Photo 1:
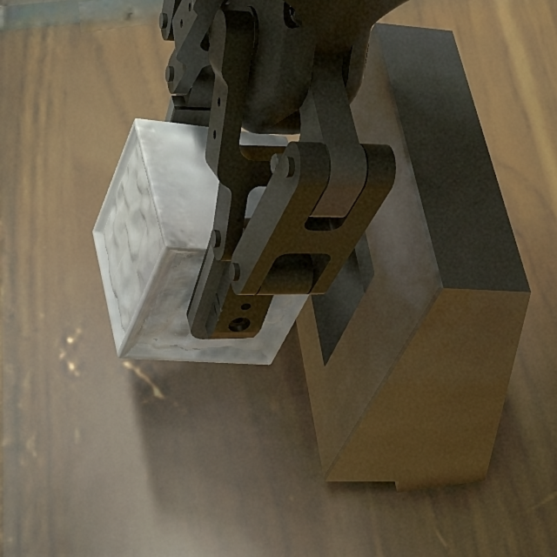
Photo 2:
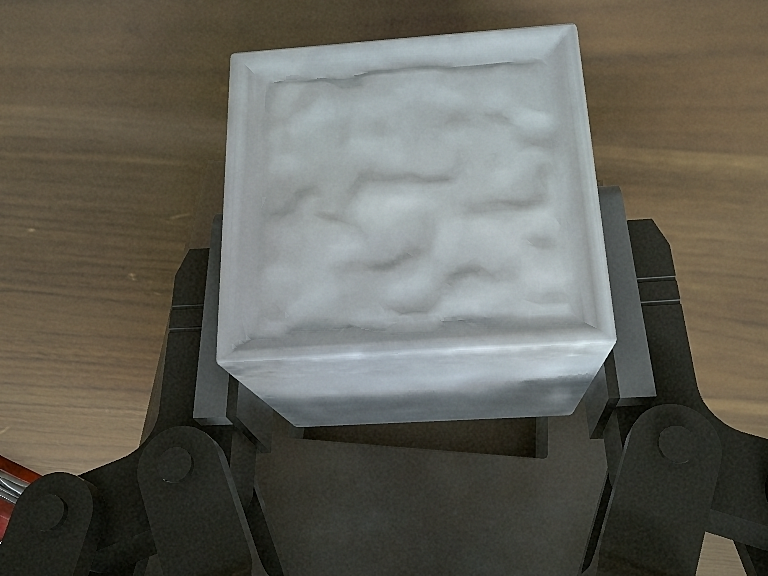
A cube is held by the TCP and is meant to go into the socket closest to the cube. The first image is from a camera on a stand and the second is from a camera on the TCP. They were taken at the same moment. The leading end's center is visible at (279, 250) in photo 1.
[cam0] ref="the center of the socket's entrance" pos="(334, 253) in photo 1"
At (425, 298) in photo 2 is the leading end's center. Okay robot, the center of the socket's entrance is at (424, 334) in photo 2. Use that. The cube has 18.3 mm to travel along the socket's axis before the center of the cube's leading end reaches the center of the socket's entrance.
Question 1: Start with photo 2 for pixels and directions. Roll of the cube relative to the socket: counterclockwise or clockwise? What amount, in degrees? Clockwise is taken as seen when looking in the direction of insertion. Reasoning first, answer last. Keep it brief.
Across its leading end, its midline runs from (296, 306) to (559, 290)
Matched to the socket, that would run from (297, 292) to (560, 304)
So it's rolled about 6° counterclockwise
Answer: 6° counterclockwise
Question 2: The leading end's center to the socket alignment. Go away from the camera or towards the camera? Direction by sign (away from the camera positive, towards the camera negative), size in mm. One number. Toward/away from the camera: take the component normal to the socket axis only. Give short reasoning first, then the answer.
Photo 2: leading end at (425, 298), socket at (424, 334)
Photo 1: leading end at (279, 250), socket at (334, 253)
Let g be the gap along the axis, d the offset away from photo 2's camera, and s the offset to the right in photo 2
s ≈ 0.1 mm
In photo 2 it looks 7.4 mm out along the axis: 0.38 g + 0.92 d = 7.4
In photo 1 it looks 17.4 mm out along the axis: 0.94 g + 0.25 d + 0.22 s = 17.4
Solving: g = 18.4 mm, d = 0.5 mm
Answer: -0.5
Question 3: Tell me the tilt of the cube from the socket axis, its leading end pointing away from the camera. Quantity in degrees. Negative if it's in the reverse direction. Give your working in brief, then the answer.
If it were straight, the cube would be seen about 25° from end-on
It's seen about 18° from end-on
Its back end leans 25 - 18 = 7° towards the camera, so its leading end points away from the camera
Answer: 7
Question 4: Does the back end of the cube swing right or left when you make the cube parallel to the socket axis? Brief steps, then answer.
Leading end at (425, 298)
50 mm back along its center line: (405, 191)
If it were straight, that would be at (428, 154)
The difference has a component of 22.8 px left
At about 6.81 px/mm, that's 22.8 / 6.81 = 3.3 mm
Its back end leans asin(3.3 / 50) = 4° that way, so its leading end points right
Answer: Right
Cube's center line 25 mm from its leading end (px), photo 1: (207, 244)
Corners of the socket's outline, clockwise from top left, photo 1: (344, 136), (374, 274), (324, 367), (299, 234)
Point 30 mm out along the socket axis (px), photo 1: (245, 248)
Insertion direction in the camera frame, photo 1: [0.95, 0.04, 0.29]
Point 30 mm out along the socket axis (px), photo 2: (425, 274)
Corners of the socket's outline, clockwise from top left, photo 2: (318, 227), (548, 242), (547, 459), (287, 437)
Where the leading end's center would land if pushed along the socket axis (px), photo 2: (425, 333)
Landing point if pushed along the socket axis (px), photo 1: (333, 253)
